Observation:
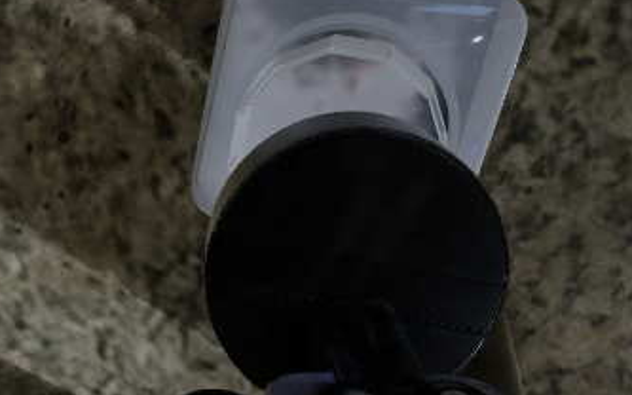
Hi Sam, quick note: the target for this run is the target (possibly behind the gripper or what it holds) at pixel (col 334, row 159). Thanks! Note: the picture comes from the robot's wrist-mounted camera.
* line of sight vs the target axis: 16 degrees
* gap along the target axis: 28.8 mm
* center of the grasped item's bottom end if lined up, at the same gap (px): (324, 199)

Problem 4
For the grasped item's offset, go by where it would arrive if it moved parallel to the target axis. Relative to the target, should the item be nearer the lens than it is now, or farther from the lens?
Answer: Nearer

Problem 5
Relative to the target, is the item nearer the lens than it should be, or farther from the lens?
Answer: Farther

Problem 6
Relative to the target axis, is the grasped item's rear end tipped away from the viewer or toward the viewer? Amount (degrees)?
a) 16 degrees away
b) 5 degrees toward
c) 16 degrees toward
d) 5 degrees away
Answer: b

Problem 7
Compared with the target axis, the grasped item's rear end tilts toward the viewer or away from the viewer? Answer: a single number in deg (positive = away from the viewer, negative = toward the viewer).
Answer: -5
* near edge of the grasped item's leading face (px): (368, 111)
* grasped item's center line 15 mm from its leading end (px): (350, 272)

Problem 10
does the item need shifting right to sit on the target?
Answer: no

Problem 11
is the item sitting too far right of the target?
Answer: yes

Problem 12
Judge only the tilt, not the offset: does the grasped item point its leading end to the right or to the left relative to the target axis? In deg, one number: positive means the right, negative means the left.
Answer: -9
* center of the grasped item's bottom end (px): (341, 249)
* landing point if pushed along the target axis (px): (349, 204)
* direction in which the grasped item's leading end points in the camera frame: [0.08, -0.40, 0.91]
